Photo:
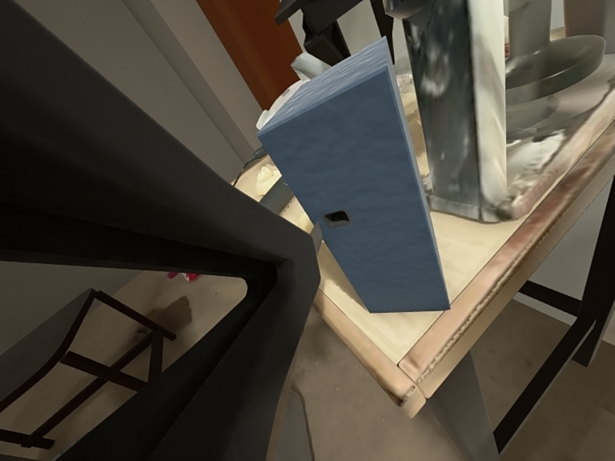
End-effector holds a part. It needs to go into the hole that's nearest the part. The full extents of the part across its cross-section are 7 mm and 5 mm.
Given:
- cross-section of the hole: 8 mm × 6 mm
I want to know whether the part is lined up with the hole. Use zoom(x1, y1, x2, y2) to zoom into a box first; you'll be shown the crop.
zoom(290, 180, 390, 280)
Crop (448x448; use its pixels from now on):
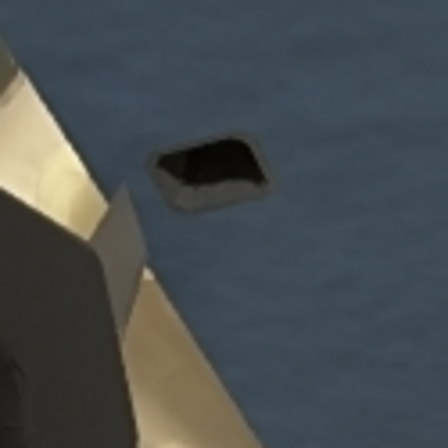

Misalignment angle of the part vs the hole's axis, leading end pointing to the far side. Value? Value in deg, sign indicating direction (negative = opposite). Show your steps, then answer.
If it were straight, the part would be seen about 43° from end-on
It's seen about 50° from end-on
Its rear end leans 50 - 43 = 7° to the far side, so its leading end points to the near side
=> -7

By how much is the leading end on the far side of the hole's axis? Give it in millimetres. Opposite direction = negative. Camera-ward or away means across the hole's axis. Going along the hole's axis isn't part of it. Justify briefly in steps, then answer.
Leading end at x=128, y=181, hole at x=210, y=174
Gap along the axis ≈ 0.9 mm
Pushed straight in, it lands at x=130, y=173
Its miss has a component of 17.8 px to the far side
Scale that way ≈ 9.3 px/mm
Offset = 17.8 / 9.3 = 1.9 mm
=> +1.9

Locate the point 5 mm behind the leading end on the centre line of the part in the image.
x=115, y=229

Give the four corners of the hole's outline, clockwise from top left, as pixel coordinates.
x=149, y=158, x=243, y=134, x=272, y=191, x=180, y=212

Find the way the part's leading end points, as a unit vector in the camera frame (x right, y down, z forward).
[0.23, -0.76, 0.60]

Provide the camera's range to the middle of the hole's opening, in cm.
8.4 cm

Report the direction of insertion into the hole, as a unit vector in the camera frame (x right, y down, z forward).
[0.22, -0.69, 0.69]

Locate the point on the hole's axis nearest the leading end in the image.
x=208, y=182
